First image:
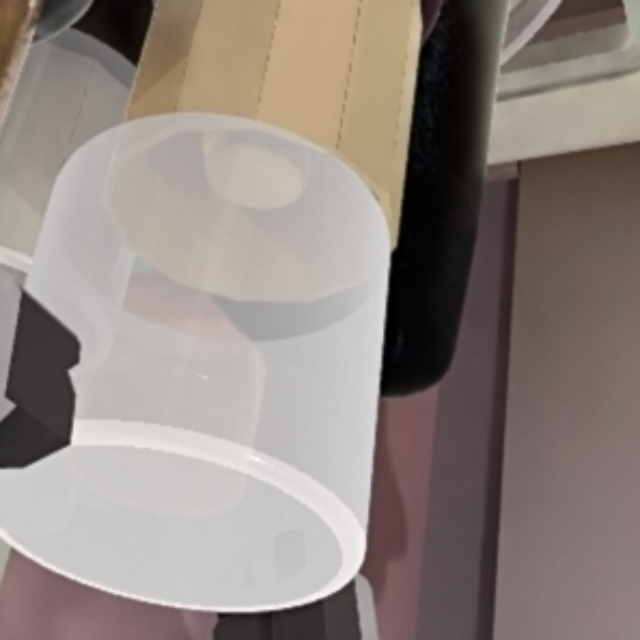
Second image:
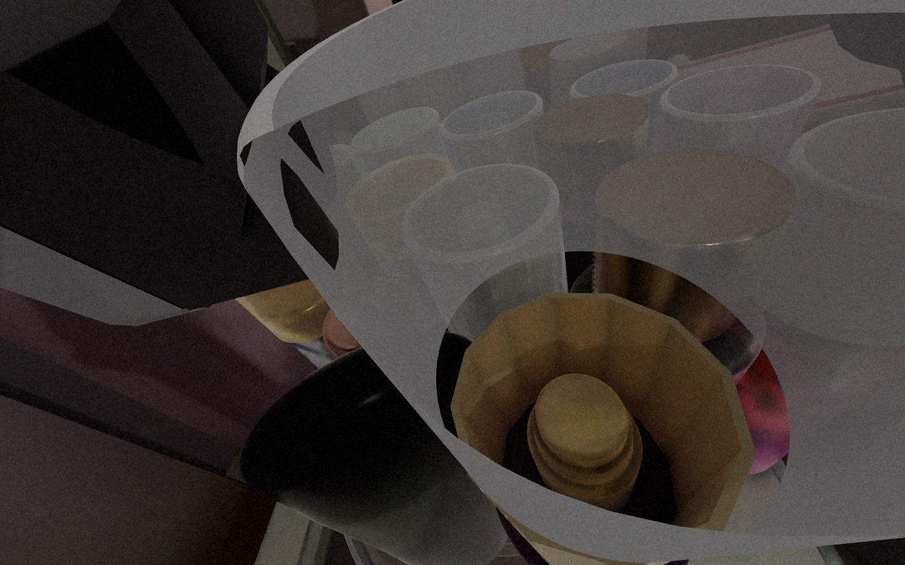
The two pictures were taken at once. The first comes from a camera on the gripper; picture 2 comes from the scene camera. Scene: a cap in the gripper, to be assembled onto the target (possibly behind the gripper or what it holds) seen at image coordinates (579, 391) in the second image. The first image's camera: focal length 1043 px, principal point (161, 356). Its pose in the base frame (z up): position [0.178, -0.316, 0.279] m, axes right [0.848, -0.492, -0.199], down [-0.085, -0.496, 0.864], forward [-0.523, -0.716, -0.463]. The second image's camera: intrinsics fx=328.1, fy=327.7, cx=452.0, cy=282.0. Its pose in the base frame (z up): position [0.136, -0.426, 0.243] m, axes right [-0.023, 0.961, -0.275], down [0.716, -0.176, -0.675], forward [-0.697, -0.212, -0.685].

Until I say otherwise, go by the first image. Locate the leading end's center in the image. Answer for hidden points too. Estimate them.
(216, 240)
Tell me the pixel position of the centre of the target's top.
(245, 223)
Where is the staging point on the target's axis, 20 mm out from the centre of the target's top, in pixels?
(222, 341)
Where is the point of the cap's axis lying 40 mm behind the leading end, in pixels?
(167, 490)
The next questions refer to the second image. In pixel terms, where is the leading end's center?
(585, 360)
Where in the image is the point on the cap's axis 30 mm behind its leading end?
(613, 207)
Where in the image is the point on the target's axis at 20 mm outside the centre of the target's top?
(577, 316)
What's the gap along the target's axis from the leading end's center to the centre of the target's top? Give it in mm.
3.8 mm
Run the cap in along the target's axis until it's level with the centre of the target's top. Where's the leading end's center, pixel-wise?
(585, 372)
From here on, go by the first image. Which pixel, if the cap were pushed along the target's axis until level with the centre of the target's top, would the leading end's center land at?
(221, 219)
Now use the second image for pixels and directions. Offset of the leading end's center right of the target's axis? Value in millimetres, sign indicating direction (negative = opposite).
+1.0
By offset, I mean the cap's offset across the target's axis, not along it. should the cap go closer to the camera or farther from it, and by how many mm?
closer to the camera, 3.4 mm
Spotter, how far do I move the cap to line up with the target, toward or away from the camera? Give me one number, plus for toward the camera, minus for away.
+3.4 mm
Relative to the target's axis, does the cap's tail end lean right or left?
right
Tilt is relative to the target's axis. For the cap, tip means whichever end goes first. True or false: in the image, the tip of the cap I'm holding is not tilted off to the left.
False
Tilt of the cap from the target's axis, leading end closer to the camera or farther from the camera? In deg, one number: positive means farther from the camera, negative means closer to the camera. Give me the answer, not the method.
+2
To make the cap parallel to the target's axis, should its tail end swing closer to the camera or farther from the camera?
farther
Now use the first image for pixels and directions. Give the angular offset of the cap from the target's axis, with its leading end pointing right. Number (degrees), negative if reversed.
-1
